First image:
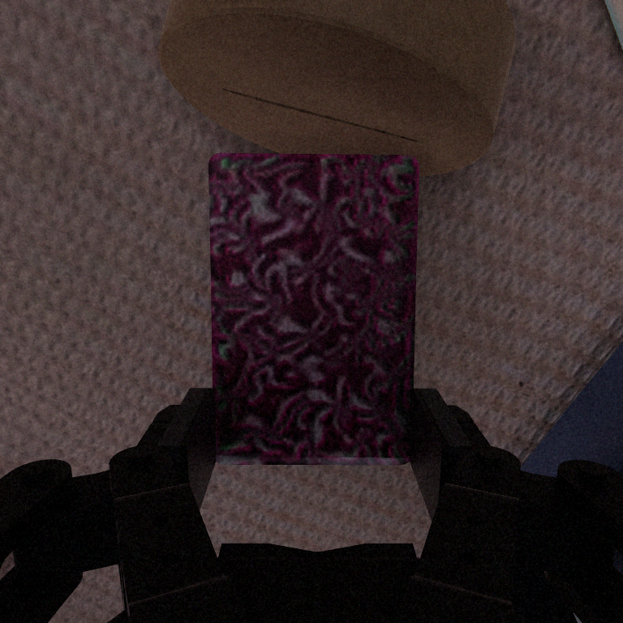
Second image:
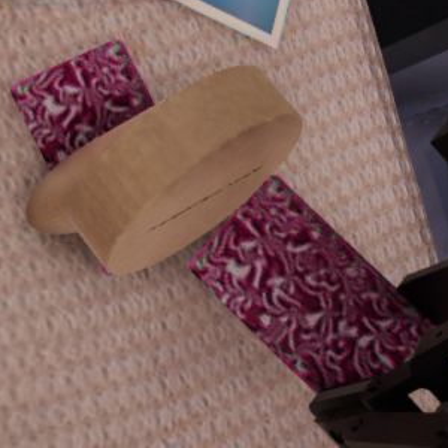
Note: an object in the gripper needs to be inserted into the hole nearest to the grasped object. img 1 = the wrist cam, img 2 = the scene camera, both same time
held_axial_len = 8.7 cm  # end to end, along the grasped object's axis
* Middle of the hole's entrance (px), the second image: [207, 198]
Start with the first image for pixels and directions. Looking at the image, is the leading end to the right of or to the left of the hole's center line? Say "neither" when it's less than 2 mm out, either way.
neither
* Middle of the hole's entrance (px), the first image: [323, 116]
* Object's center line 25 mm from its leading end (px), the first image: [314, 247]
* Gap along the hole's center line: 12.3 mm
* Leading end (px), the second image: [231, 217]
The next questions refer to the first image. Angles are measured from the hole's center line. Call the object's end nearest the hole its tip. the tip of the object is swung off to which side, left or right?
left
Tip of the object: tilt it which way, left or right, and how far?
14.4° to the right
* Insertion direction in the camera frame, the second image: [-0.60, -0.76, 0.24]
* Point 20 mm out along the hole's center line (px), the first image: [305, 185]
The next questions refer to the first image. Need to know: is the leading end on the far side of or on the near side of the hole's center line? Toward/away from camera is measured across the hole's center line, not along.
Near side
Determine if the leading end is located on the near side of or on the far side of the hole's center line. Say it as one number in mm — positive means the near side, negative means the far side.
4.5
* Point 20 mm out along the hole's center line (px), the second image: [239, 239]
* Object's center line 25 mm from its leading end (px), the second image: [280, 264]
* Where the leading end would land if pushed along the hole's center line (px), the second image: [211, 191]
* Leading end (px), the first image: [314, 154]
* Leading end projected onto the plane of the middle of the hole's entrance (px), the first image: [325, 110]
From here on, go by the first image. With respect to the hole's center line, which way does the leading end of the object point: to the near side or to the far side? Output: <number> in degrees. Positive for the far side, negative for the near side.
-7.3
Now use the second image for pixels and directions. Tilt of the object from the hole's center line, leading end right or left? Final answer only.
Left
